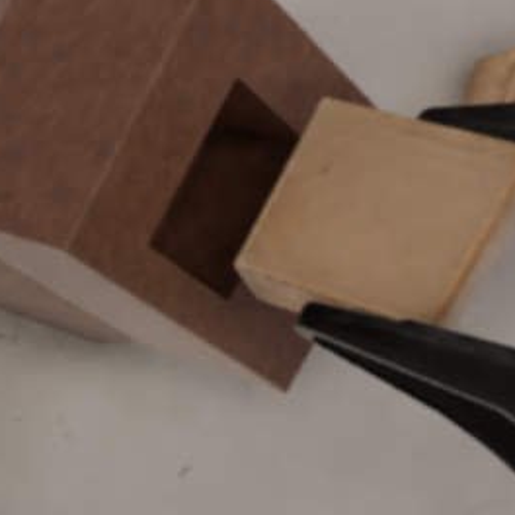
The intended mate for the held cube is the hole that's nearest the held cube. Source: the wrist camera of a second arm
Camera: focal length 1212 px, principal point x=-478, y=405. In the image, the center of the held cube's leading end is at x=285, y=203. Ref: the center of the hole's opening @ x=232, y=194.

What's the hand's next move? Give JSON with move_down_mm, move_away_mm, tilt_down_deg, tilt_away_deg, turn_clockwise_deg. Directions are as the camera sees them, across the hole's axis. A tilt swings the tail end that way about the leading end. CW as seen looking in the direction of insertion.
{"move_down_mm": 0.5, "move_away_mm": 1.9, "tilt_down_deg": -4, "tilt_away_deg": -18, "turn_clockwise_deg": 2}

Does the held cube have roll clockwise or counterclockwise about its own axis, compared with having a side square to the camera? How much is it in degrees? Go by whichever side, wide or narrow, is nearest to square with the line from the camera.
11° clockwise

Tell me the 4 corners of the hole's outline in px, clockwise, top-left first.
x=237, y=76, x=312, y=147, x=228, y=301, x=147, y=245

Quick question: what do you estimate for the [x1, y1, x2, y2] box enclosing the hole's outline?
[147, 76, 312, 301]

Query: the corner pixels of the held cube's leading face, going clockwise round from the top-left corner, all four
x=321, y=94, x=336, y=146, x=254, y=298, x=230, y=265

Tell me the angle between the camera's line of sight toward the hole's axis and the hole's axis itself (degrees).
59

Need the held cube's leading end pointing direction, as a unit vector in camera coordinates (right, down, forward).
[-0.69, -0.41, 0.59]

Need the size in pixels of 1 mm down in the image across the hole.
5.7

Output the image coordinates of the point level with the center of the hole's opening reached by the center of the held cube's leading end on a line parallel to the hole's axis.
x=227, y=190

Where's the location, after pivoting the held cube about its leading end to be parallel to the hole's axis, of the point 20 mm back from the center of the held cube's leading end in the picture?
x=406, y=229

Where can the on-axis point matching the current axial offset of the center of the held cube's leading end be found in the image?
x=290, y=207

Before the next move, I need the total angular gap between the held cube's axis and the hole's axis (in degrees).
19
